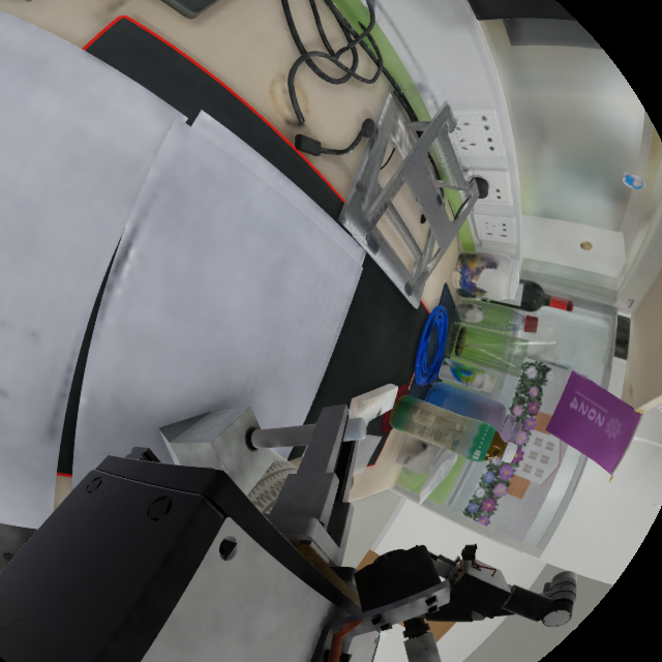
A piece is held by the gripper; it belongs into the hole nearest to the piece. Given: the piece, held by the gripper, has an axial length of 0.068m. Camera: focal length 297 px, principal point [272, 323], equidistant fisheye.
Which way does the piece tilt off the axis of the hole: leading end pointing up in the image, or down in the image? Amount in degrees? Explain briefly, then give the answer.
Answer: Leading end at [256, 439]
50 mm back along its center line: [332, 432]
If it were straight, that would be at [331, 431]
The difference has a component of 0.8 px down in the image
At about 1.84 px/mm, that's 0.8 / 1.84 = 0.4 mm
Its rear end leans asin(0.4 / 50) = 0° that way
=> 0°

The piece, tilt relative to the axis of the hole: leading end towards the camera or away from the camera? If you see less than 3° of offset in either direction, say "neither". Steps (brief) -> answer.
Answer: Leading end at [256, 439]
50 mm back along its center line: [332, 432]
If it were straight, that would be at [331, 431]
The difference has a component of 0.7 px away from the camera
At about 0.71 px/mm, that's 0.7 / 0.71 = 1.0 mm
Its rear end leans asin(1.0 / 50) = 1° that way, so its leading end points towards the camera
=> neither

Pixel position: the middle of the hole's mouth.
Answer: [252, 439]

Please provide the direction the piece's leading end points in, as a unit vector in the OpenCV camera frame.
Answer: [-0.84, 0.26, 0.47]

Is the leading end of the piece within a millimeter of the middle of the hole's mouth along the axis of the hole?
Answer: No

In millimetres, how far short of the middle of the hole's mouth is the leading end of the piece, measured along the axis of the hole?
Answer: 5.3 mm

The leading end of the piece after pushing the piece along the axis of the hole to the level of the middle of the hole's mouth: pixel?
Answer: [249, 439]

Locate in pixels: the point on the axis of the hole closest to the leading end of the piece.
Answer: [259, 438]
